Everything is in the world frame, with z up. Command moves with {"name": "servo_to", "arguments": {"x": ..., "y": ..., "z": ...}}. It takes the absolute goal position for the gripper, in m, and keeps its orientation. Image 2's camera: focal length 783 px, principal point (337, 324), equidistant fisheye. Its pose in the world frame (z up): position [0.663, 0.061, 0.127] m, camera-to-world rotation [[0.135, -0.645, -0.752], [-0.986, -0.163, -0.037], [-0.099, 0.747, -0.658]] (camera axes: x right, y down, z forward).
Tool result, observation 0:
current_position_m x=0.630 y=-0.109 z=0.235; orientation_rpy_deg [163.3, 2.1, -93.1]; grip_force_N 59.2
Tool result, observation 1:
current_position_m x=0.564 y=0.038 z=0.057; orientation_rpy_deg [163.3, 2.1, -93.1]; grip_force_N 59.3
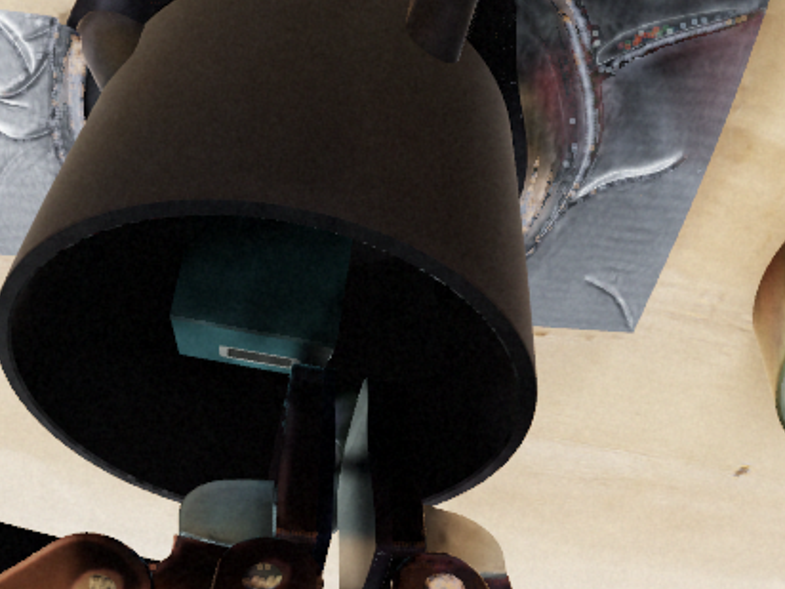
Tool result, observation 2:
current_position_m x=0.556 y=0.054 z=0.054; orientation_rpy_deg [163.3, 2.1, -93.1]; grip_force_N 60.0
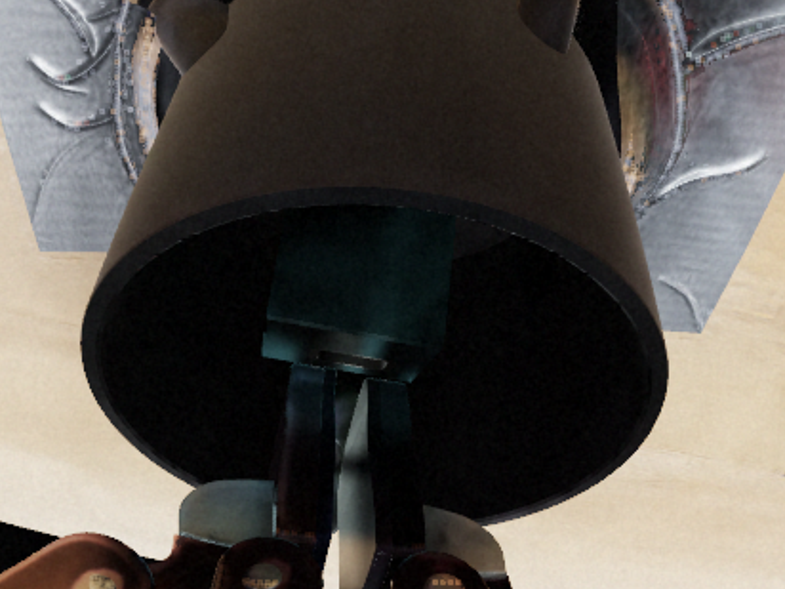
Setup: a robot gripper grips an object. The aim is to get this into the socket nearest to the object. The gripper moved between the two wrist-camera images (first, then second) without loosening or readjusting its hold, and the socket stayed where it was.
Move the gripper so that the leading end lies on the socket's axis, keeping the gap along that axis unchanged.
{"name": "servo_to", "arguments": {"x": 0.564, "y": 0.052, "z": 0.057}}
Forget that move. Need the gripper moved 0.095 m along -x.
{"name": "servo_to", "arguments": {"x": 0.461, "y": 0.054, "z": 0.054}}
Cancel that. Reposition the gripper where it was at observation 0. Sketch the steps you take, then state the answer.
Now at x=0.556 y=0.054 z=0.054
Move by x=0.074 y=-0.163 z=0.181
x: 0.556 + 0.074 = 0.630
y: 0.054 - 0.163 = -0.109
z: 0.054 + 0.181 = 0.235
Answer: {"name": "servo_to", "arguments": {"x": 0.630, "y": -0.109, "z": 0.235}}
